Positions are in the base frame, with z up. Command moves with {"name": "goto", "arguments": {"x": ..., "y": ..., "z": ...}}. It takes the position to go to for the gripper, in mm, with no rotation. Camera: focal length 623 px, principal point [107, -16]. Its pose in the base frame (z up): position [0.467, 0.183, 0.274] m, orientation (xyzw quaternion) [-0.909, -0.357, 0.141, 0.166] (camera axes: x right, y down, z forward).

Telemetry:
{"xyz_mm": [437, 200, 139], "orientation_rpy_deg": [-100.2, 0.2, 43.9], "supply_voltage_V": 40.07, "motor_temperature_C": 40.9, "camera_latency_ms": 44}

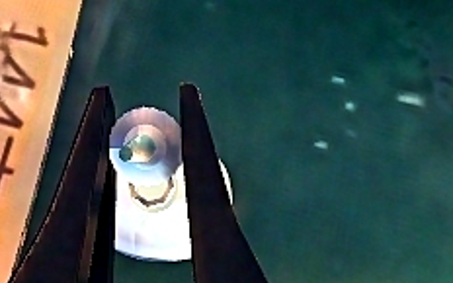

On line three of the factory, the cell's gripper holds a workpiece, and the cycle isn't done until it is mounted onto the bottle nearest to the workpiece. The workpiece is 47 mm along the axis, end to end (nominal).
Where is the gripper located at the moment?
[437, 200, 139]
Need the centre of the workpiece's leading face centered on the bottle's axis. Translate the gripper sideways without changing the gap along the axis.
{"name": "goto", "arguments": {"x": 439, "y": 195, "z": 139}}
